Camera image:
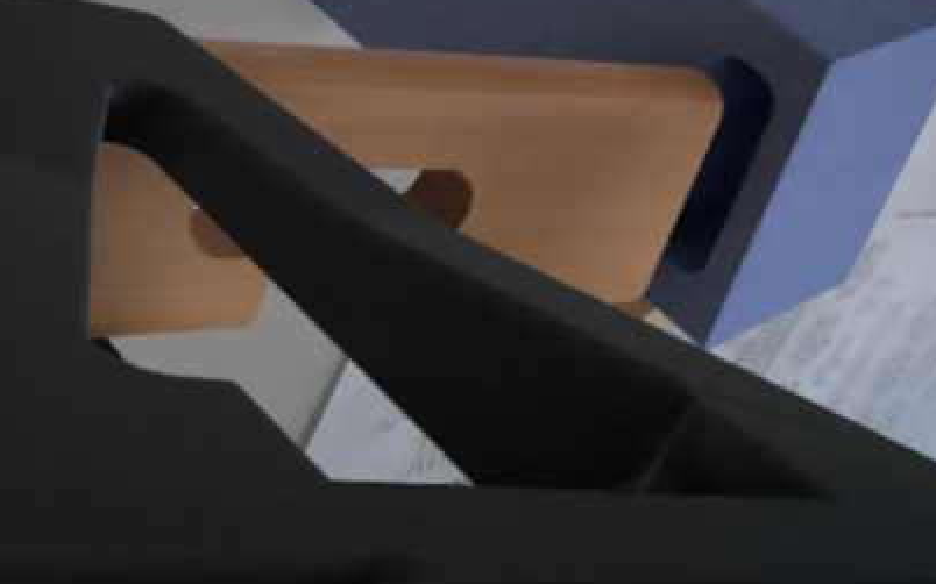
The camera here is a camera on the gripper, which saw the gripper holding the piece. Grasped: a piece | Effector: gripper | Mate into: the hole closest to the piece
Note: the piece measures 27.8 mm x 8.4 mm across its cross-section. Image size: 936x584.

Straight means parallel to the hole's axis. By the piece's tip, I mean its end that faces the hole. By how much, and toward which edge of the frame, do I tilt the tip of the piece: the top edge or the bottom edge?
14° toward the top edge
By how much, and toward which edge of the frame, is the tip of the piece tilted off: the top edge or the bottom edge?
14° toward the bottom edge
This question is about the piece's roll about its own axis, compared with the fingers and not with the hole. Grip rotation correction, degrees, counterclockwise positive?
-10°
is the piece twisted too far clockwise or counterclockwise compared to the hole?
counterclockwise
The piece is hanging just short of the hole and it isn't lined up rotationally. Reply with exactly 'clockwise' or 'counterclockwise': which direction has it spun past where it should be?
counterclockwise
